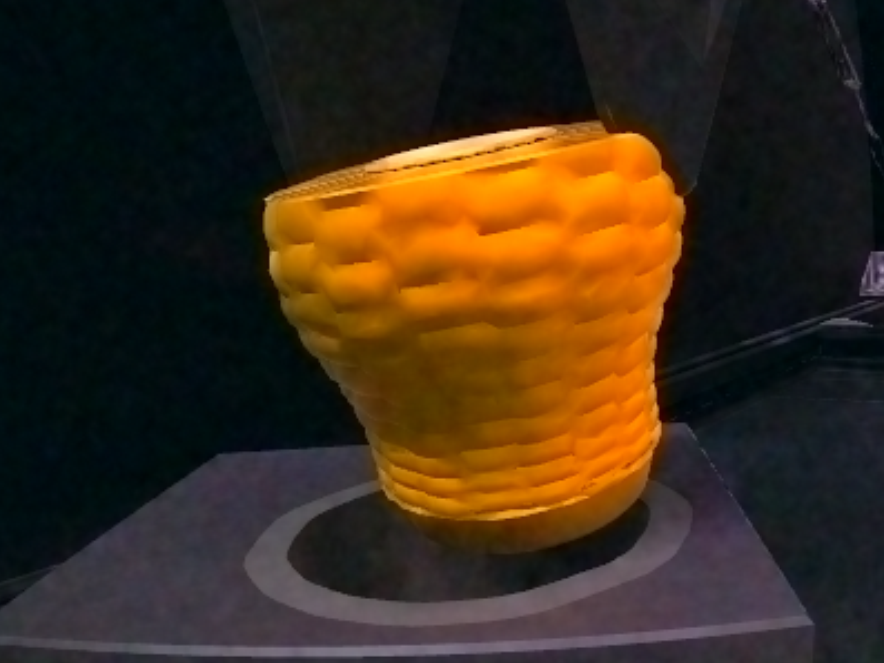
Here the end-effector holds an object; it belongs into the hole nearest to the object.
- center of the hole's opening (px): (467, 524)
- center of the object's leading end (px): (529, 490)
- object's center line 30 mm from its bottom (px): (471, 206)
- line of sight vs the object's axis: 62°
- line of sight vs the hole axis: 70°
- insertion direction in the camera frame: [0.07, 0.98, 0.19]
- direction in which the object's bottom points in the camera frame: [0.16, 0.92, 0.36]
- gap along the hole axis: 3 mm
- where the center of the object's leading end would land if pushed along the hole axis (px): (531, 513)
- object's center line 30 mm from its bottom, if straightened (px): (504, 199)

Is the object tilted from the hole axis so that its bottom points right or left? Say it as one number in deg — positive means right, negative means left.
+6

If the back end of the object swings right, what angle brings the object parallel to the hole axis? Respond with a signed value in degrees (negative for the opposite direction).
+6

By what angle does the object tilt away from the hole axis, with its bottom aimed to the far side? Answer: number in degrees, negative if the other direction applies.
+10

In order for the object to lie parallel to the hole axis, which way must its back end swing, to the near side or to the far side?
far side
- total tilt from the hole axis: 12°
